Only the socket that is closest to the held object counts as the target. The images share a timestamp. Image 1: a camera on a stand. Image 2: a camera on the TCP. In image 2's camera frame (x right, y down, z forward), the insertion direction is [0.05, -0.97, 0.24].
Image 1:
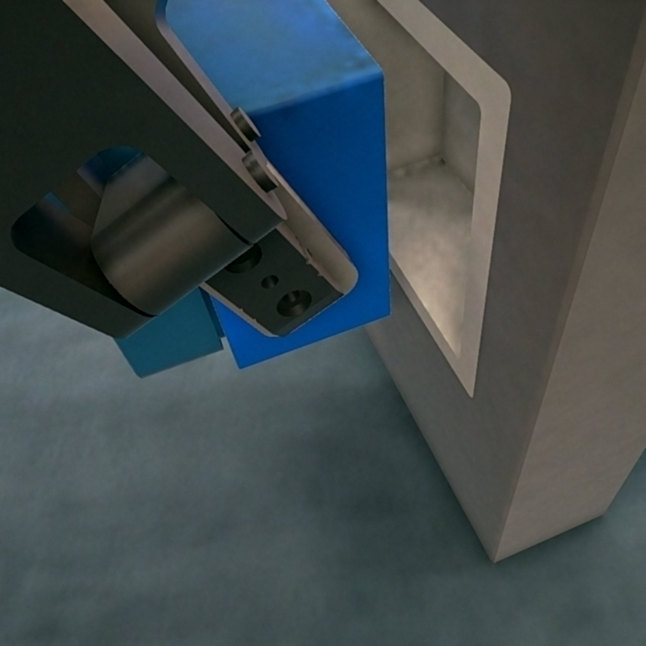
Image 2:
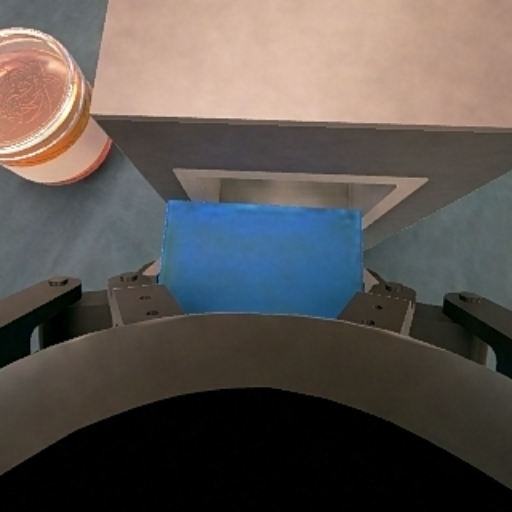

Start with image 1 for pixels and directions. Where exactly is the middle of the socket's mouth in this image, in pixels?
(393, 161)
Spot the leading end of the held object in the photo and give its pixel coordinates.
(331, 131)
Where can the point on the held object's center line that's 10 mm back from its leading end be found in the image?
(289, 144)
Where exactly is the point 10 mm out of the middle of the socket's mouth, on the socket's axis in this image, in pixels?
(351, 176)
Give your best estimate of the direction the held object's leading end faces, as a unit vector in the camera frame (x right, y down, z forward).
[0.93, -0.34, 0.13]
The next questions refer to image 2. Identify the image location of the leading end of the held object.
(261, 227)
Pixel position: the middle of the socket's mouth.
(288, 207)
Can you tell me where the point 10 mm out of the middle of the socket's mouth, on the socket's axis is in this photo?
(288, 231)
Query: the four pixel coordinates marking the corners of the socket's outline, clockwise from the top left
(196, 176), (399, 184), (349, 228), (217, 222)
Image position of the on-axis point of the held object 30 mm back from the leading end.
(257, 304)
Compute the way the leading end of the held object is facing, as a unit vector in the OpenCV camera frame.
[0.06, -0.96, 0.26]
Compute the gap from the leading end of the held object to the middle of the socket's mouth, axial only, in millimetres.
9.9 mm
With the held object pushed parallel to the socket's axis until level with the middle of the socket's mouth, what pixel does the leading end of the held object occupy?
(262, 203)
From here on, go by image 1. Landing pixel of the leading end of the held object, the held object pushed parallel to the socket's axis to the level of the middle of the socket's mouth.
(372, 117)
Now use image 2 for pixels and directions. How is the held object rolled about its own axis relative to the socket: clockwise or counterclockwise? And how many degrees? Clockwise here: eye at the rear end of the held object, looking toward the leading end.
Clockwise, 1°
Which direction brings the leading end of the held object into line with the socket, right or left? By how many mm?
Right, 10.7 mm
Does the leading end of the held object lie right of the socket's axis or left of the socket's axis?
Left
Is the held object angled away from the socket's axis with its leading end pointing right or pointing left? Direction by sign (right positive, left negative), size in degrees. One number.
0
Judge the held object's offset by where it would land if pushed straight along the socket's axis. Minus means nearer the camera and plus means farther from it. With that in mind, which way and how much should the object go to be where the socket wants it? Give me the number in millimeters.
+5.2 mm
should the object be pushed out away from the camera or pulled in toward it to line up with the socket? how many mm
pushed out away from the camera, 5.2 mm
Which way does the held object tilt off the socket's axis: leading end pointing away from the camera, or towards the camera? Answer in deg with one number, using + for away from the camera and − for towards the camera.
1
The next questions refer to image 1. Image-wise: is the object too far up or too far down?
Too far up
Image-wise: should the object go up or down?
Down
